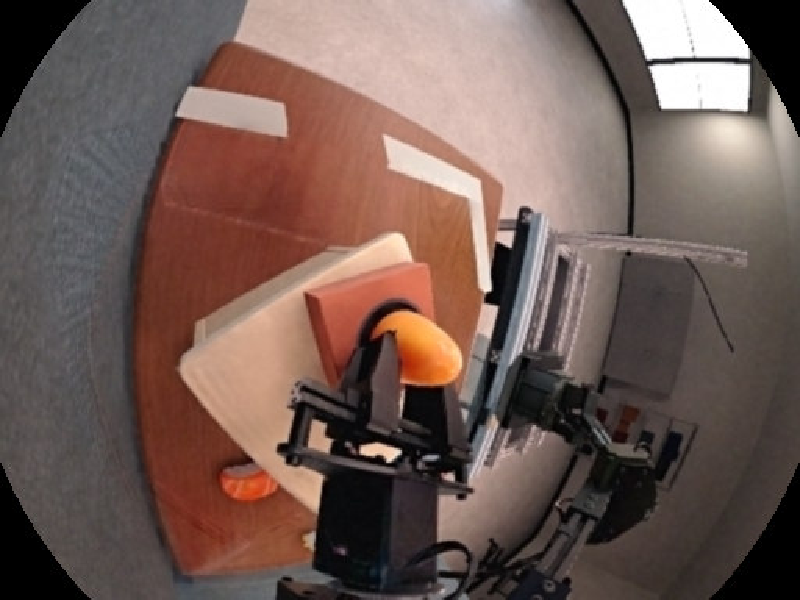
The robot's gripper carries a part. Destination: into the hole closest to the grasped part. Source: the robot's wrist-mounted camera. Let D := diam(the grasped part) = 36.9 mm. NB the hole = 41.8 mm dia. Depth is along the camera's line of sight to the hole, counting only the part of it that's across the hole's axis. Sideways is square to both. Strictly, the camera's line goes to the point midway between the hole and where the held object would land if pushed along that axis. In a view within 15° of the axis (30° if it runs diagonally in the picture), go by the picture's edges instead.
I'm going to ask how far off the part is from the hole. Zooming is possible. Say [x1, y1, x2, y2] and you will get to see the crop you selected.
[330, 250, 510, 430]
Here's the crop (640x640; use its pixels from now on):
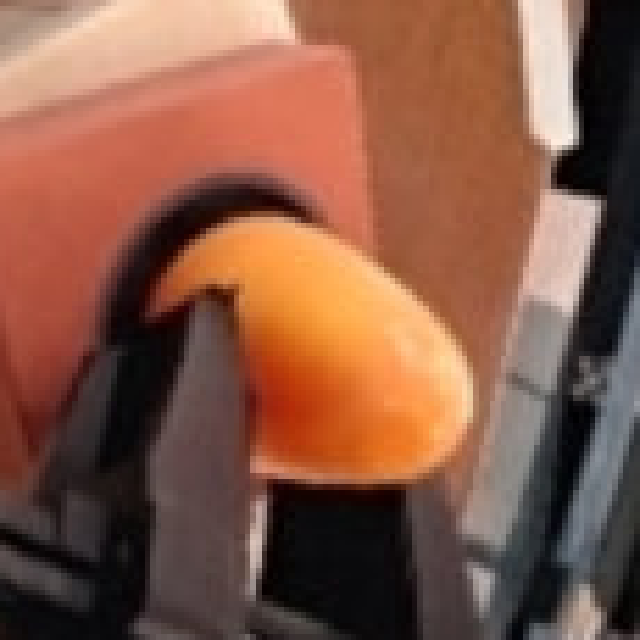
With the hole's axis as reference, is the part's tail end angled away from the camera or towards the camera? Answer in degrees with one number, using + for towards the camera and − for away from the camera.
9
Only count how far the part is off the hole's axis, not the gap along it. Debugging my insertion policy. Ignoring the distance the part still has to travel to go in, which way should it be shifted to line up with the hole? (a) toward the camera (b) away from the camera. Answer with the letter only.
a
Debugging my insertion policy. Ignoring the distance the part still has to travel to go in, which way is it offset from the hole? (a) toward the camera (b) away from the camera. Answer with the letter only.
b
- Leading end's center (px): x=251, y=336
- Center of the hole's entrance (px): x=228, y=323
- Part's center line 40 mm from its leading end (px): x=417, y=410
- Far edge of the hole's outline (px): x=319, y=365
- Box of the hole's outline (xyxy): [106, 185, 335, 455]
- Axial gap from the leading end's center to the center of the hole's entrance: 2.2 mm
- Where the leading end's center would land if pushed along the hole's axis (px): x=242, y=332
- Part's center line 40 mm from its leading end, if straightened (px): x=448, y=426
